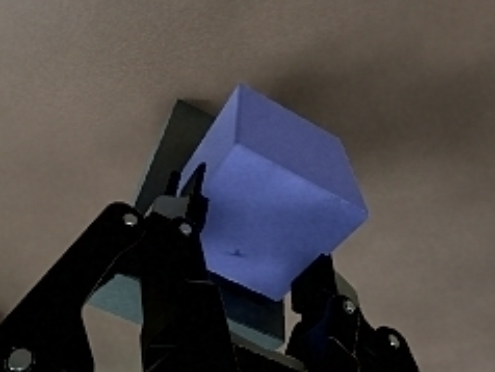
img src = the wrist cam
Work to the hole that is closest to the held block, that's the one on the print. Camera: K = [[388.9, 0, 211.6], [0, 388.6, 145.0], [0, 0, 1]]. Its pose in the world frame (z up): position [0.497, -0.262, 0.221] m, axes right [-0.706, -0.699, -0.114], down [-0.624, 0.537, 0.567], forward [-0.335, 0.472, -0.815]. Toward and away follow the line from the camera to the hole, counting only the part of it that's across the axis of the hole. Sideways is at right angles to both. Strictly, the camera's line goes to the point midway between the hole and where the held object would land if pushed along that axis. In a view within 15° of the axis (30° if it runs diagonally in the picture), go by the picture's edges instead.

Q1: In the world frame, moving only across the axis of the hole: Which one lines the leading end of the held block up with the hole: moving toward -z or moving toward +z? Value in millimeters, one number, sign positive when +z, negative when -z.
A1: -0.5
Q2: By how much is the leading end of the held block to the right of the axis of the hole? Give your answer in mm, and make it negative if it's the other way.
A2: 4.2
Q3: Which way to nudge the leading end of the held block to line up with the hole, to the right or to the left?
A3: Left
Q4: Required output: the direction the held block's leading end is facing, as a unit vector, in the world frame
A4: [-0.27, 0.96, 0.07]
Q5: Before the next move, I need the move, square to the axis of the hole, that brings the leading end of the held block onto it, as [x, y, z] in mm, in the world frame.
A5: [4.2, 1.3, -0.5]
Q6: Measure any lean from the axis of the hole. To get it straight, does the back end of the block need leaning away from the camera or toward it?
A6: Toward the camera
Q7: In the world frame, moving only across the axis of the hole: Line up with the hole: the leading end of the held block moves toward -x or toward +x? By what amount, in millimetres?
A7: +x, 4.2 mm
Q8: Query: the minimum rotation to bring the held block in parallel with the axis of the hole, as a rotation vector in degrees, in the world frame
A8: [-4, -1, 1]
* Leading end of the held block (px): (225, 231)
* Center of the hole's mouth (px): (214, 231)
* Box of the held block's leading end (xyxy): [160, 171, 278, 303]
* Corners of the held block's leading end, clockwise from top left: (181, 171), (272, 217), (278, 303), (160, 250)
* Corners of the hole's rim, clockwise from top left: (172, 169), (265, 214), (264, 307), (144, 255)
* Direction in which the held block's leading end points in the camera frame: [-0.49, 0.73, 0.48]
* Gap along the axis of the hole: 4.1 mm
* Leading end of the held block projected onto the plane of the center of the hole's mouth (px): (221, 235)
